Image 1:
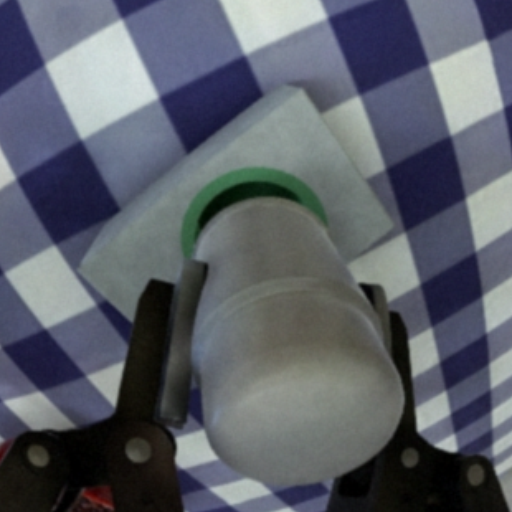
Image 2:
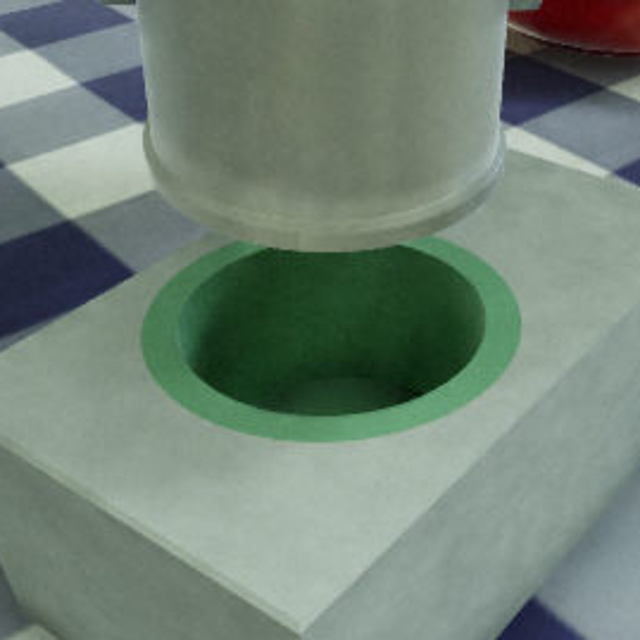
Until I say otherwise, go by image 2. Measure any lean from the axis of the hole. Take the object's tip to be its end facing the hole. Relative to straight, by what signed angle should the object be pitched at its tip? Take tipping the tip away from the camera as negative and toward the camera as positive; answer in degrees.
+5°
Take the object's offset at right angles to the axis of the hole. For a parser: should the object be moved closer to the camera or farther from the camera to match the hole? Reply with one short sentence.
It should be moved farther from the camera.
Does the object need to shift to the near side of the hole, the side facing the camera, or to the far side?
far
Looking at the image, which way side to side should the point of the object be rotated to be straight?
Right
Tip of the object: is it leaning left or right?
Left.
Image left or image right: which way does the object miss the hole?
Image right
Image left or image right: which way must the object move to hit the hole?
Image left
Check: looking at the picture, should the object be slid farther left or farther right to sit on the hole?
Farther left
